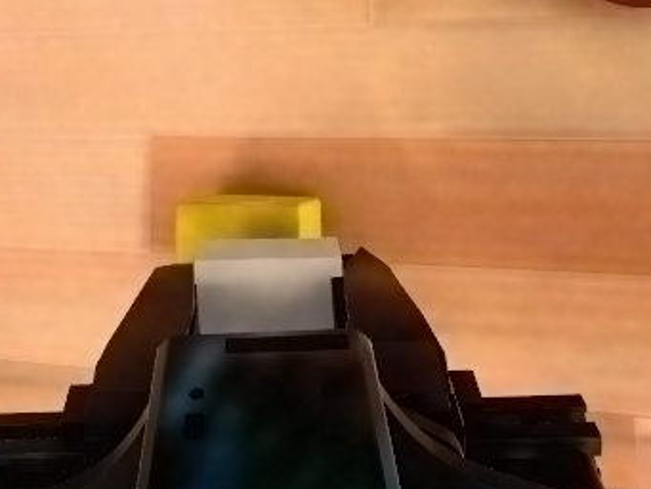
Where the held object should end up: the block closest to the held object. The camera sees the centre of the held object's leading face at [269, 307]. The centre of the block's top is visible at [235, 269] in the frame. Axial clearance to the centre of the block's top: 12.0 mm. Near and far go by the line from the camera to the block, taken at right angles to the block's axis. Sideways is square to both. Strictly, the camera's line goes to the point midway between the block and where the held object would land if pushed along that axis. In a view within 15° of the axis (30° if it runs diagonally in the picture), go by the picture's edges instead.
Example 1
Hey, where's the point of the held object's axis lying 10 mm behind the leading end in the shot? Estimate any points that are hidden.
[270, 325]

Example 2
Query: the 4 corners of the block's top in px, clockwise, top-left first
[173, 200], [300, 203], [301, 343], [172, 333]

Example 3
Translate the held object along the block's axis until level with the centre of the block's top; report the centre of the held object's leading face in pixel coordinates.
[281, 298]

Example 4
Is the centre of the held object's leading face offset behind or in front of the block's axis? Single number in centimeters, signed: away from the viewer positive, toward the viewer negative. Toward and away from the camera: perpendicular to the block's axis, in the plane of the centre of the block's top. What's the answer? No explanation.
-0.59

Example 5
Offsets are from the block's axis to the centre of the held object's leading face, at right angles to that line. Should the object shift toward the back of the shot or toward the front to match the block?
Toward the back

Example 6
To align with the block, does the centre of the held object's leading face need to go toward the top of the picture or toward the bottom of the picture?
Up

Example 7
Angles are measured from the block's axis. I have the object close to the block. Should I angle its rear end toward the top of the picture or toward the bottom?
Top

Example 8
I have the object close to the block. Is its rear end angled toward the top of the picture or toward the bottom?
Bottom
